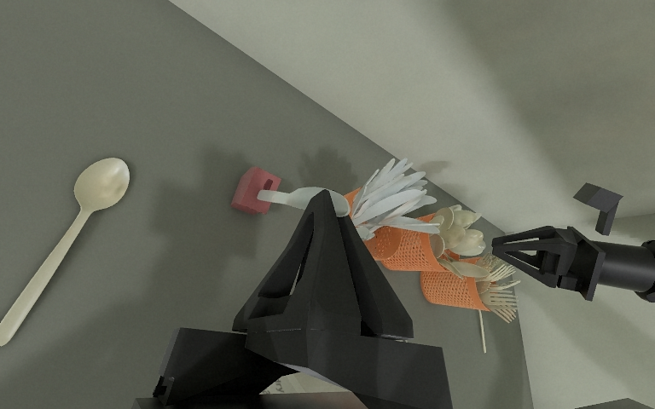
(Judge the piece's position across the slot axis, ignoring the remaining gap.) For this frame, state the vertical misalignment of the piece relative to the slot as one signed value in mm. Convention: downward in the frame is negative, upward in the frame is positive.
-10.8 mm
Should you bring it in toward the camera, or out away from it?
Out away from it
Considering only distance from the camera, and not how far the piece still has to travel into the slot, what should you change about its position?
Move it farther from the camera
